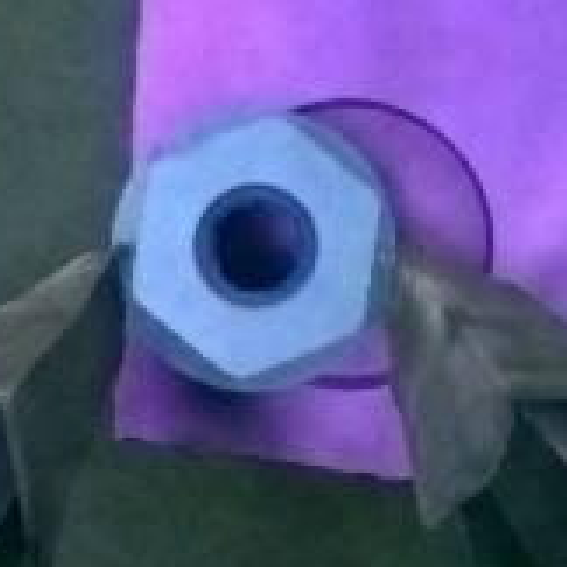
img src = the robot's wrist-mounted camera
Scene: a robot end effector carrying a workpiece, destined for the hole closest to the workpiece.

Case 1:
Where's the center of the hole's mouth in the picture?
(342, 246)

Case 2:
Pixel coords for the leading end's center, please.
(255, 248)

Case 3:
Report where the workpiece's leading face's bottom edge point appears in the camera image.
(256, 389)

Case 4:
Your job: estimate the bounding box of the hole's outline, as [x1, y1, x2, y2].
[202, 98, 493, 389]

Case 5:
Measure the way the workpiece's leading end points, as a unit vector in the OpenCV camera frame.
[-0.06, 0.03, 1.00]

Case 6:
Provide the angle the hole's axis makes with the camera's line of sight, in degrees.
6 degrees

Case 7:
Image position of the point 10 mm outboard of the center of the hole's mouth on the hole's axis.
(334, 251)

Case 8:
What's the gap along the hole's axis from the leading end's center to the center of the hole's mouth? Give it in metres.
Hard to tell when looking along the axis: probably 0.0060 to 0.0170 m. A side view would help.

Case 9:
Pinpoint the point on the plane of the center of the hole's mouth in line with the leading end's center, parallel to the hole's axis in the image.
(270, 244)

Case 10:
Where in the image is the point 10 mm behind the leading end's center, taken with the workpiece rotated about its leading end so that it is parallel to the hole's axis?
(234, 254)

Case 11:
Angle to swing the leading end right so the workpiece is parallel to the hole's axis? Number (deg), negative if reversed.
13

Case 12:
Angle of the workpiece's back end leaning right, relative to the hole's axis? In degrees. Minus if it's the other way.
13

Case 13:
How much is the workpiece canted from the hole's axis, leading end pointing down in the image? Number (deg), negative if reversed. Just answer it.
5

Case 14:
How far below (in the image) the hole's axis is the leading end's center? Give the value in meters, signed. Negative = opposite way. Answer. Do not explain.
-0.0002
